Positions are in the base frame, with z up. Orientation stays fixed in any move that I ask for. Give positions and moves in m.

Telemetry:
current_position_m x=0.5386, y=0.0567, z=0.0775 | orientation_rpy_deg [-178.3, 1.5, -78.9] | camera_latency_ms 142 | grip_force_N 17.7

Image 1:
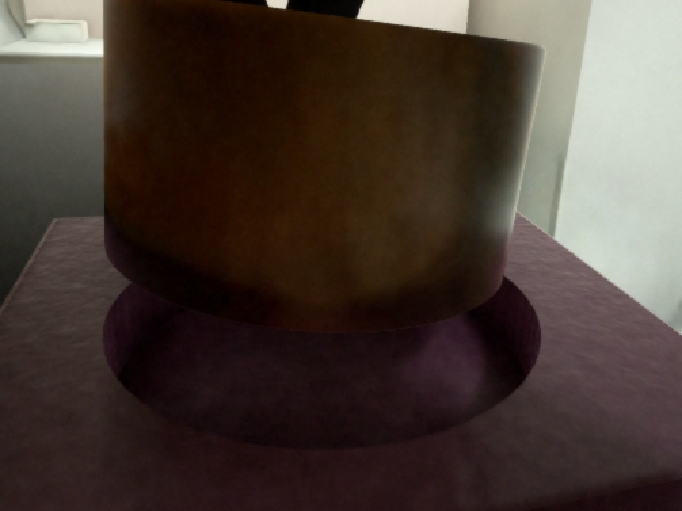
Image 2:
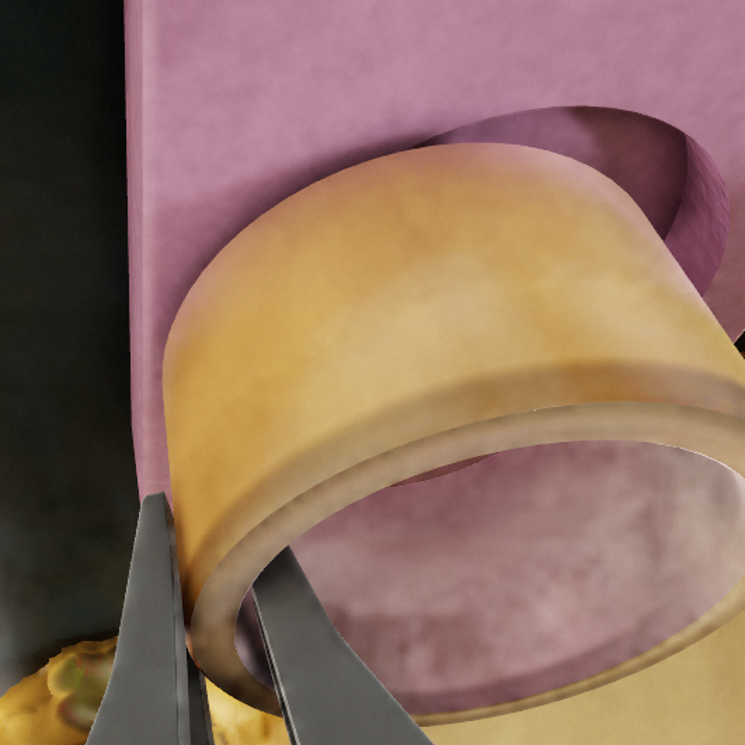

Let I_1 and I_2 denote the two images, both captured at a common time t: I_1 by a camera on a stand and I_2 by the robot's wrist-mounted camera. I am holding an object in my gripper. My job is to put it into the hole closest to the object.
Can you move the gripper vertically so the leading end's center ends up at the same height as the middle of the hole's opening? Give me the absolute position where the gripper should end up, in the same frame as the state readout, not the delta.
x=0.5386, y=0.0567, z=0.0702

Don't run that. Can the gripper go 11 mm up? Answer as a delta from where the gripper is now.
x=0.0000, y=0.0000, z=0.0110

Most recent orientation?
[-178.3, 1.5, -78.9]
